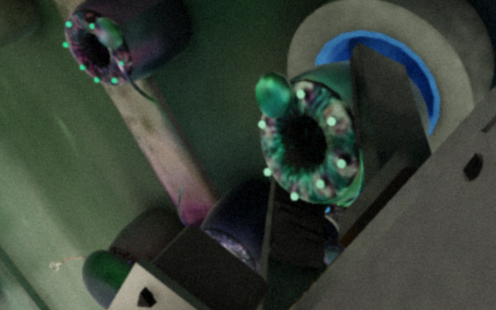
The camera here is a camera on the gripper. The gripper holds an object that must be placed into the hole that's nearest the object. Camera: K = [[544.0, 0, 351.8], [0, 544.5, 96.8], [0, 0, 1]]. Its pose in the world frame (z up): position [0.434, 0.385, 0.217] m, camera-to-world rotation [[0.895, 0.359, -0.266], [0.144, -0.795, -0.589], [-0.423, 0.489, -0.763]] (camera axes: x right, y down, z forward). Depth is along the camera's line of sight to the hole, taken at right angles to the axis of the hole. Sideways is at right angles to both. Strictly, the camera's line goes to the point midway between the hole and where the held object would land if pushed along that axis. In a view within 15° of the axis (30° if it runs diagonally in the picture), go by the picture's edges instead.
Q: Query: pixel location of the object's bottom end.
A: [377, 119]

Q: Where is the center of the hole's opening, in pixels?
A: [373, 94]

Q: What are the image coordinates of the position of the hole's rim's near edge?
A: [405, 51]

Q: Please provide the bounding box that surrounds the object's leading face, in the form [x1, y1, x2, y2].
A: [330, 60, 431, 177]

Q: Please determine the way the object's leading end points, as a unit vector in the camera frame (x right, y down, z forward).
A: [0.57, -0.13, 0.81]

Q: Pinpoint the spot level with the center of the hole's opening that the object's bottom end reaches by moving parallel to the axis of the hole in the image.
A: [386, 108]

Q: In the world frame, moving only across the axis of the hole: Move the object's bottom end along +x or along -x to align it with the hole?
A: -x

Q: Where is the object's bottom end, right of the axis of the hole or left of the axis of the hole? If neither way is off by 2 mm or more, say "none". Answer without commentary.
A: right

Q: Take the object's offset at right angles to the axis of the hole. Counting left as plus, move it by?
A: 7.9 mm

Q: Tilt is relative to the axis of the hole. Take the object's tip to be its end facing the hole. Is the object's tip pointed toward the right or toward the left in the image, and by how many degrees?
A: Toward the right, 19°

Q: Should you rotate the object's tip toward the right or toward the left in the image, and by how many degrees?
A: Toward the left, 19°

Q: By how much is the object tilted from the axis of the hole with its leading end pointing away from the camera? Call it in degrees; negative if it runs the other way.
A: 11

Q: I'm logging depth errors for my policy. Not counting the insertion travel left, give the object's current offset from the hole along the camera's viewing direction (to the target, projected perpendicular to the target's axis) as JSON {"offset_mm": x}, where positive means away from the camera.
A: {"offset_mm": 1.6}

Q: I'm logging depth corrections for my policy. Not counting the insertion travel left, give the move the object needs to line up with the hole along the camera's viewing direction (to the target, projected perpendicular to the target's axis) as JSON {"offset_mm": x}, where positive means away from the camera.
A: {"offset_mm": -1.6}

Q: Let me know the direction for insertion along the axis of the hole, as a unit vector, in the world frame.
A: [0.00, 0.00, -1.00]

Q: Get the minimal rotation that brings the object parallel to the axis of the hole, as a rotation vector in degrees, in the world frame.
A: [17, 15, 0]

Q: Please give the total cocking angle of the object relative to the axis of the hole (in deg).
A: 22 degrees
